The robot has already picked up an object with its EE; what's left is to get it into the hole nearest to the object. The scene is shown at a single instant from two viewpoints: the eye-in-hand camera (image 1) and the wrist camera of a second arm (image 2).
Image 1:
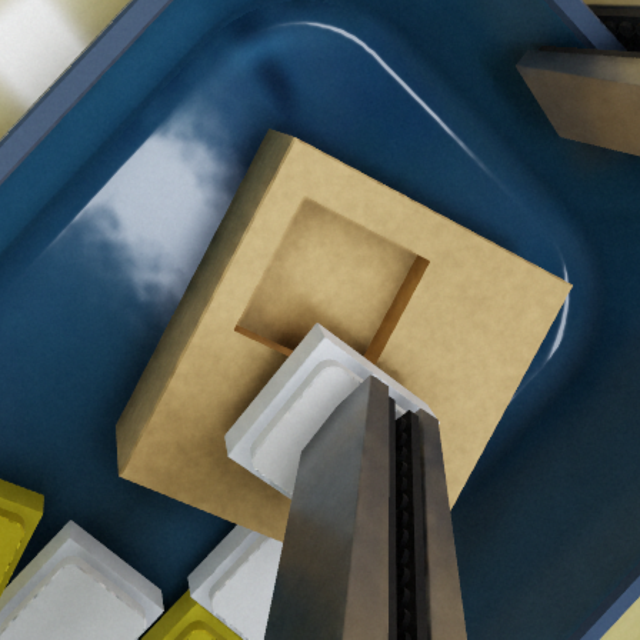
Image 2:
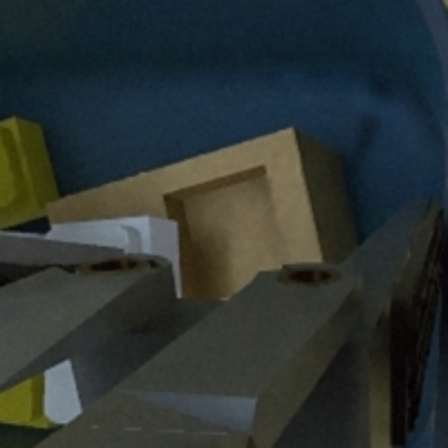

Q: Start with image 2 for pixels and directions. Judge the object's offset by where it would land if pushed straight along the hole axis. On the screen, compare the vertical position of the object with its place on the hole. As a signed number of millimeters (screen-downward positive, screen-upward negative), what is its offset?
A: +14.9 mm
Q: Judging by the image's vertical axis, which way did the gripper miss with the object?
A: Down
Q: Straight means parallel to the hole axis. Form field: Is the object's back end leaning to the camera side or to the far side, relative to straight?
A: The back end leans 5° to the far side.
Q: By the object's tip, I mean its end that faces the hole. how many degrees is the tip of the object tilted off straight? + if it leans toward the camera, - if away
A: +5°
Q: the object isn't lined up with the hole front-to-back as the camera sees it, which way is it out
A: back, away from the camera
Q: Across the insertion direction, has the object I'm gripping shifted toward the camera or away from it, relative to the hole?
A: It has shifted away from the camera.
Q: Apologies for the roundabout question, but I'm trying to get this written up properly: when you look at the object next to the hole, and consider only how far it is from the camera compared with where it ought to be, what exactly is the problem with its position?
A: It's too far from the camera
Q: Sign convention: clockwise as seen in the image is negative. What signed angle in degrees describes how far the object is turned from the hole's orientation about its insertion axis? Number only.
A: -10
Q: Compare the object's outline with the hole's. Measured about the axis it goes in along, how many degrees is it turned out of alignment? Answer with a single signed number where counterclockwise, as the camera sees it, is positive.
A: -10 degrees
